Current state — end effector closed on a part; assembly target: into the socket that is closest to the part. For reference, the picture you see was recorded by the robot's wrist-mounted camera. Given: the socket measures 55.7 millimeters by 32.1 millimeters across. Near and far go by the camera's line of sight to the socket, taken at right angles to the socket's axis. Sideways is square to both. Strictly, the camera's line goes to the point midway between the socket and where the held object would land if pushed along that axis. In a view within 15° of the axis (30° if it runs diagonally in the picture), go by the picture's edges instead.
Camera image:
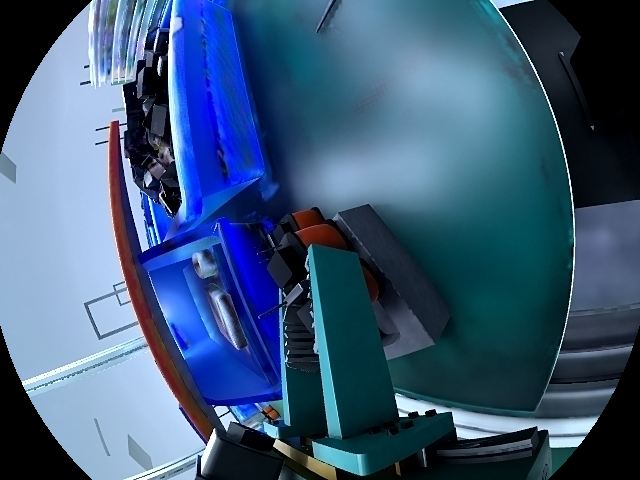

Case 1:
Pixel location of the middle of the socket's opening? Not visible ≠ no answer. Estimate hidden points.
[362, 311]
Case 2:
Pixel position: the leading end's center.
[344, 265]
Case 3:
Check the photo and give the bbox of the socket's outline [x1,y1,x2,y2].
[329, 269, 399, 347]
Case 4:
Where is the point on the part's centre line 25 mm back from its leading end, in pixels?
[314, 283]
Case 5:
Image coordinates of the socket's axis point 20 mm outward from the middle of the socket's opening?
[342, 328]
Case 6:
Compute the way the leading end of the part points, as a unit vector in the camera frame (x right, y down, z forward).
[0.69, -0.28, 0.67]
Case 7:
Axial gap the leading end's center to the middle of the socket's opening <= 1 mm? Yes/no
No
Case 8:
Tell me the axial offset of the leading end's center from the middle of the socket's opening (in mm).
4.9
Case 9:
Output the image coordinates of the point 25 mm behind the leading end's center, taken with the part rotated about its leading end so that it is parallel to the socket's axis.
[313, 283]
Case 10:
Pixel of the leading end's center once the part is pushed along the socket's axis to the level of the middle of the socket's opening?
[349, 262]
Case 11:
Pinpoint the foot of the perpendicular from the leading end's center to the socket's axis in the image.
[358, 315]
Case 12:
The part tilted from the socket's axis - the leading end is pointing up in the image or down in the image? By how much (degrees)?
1 degree up
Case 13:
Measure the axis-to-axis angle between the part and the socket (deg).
1
